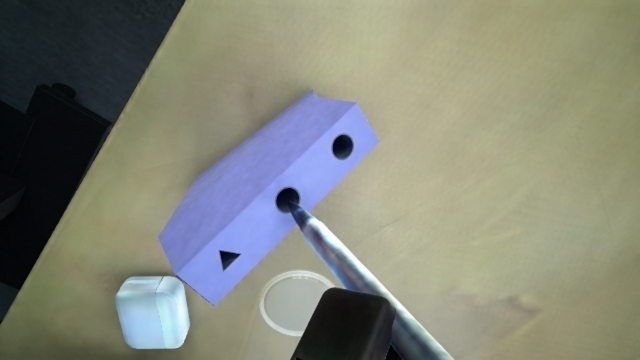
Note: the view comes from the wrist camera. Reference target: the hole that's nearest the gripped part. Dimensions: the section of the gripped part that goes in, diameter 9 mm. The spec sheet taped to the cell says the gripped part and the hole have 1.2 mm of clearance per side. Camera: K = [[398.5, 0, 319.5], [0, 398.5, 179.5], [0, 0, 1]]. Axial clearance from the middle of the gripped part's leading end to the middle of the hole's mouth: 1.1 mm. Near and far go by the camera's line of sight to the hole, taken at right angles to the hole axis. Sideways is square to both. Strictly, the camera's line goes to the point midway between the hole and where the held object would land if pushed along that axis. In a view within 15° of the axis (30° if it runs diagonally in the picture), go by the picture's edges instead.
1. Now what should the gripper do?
Tilt the gripped part's back end 7.6° up in the image and 2.9° farther from the camera, pivoting on its leading end. Then guide it straight in.
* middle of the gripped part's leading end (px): [287, 201]
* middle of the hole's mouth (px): [287, 200]
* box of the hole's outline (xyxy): [276, 187, 299, 212]
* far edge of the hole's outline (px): [297, 206]
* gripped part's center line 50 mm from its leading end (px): [336, 256]
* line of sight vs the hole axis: 31.3°
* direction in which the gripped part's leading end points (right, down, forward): [-0.39, -0.32, 0.86]
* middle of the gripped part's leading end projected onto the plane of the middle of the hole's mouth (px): [286, 200]
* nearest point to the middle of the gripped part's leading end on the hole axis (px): [289, 200]
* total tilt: 8.1°
